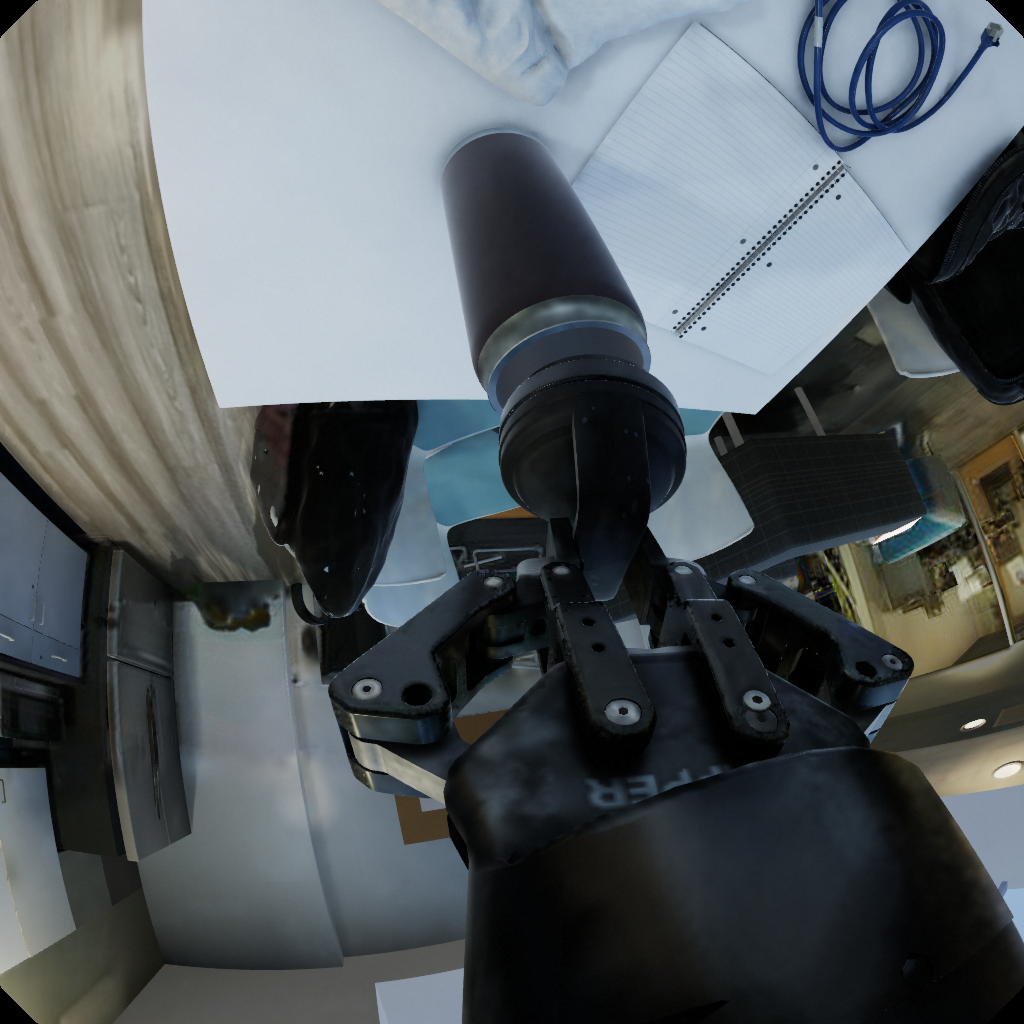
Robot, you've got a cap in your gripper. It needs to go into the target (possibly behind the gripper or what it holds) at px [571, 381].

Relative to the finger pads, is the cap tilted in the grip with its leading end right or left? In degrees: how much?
Right, 3°

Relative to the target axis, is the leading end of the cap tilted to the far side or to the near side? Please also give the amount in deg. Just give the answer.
Far side, 16°

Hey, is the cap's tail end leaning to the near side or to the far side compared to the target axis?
Near side

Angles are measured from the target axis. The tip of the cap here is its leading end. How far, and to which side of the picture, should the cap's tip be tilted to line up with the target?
9° to the left

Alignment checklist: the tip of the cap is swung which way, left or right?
right

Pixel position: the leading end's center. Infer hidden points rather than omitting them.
(590, 418)

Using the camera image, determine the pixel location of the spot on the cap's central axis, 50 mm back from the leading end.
(596, 511)

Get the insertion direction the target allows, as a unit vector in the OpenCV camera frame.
[-0.18, -0.90, 0.39]

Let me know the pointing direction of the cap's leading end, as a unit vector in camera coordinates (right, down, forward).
[0.06, -0.81, 0.58]

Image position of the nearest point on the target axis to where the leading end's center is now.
(583, 419)

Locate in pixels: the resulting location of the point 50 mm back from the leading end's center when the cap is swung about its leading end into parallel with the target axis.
(621, 523)

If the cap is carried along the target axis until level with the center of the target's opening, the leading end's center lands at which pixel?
(577, 380)
